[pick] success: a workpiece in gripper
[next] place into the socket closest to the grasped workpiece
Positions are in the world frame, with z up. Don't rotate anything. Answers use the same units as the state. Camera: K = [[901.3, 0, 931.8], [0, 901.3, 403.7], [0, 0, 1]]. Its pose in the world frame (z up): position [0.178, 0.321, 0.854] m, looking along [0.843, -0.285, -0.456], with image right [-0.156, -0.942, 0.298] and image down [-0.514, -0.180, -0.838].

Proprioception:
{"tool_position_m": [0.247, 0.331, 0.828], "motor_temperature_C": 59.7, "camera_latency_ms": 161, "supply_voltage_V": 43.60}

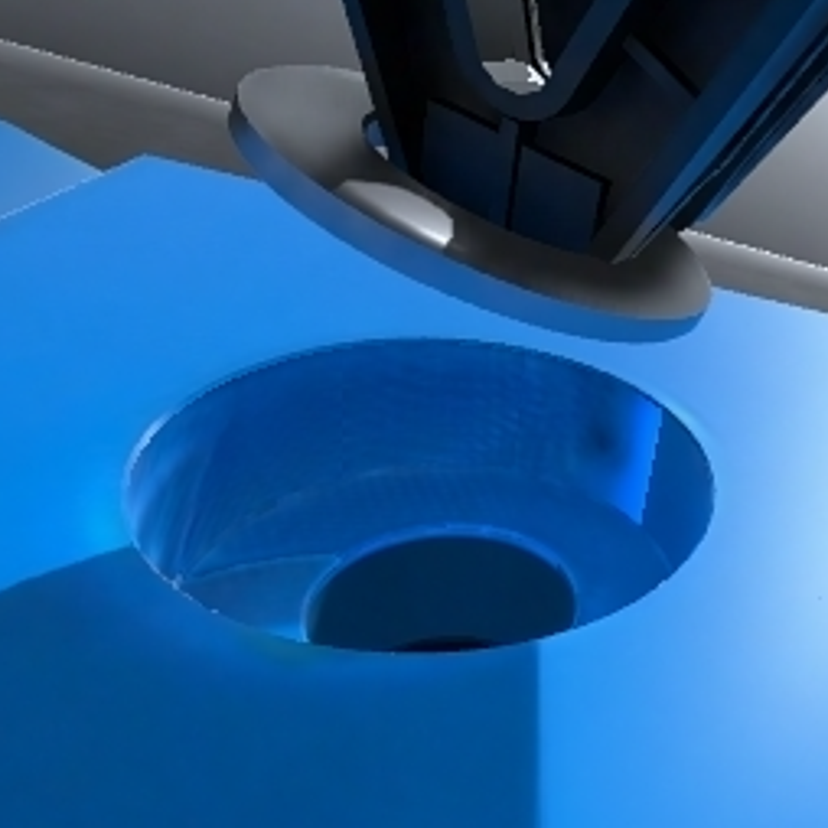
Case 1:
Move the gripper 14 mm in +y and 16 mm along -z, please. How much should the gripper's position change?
[0.000, 0.014, -0.016]
